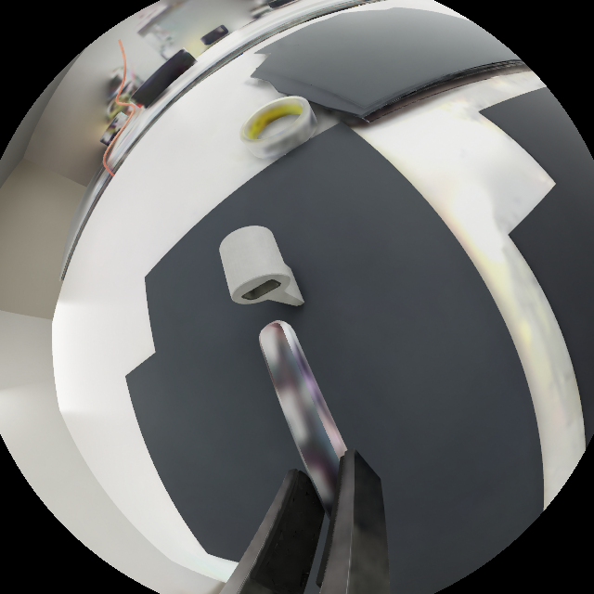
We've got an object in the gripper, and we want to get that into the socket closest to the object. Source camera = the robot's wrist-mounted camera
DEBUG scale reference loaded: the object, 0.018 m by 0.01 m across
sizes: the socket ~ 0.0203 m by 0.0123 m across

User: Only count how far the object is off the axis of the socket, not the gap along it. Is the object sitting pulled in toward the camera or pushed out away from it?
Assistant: Pulled in toward the camera, 7.3 mm.
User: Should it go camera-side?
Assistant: No.
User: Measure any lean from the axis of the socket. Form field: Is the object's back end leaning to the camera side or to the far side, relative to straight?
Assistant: The back end leans 19° to the camera side.
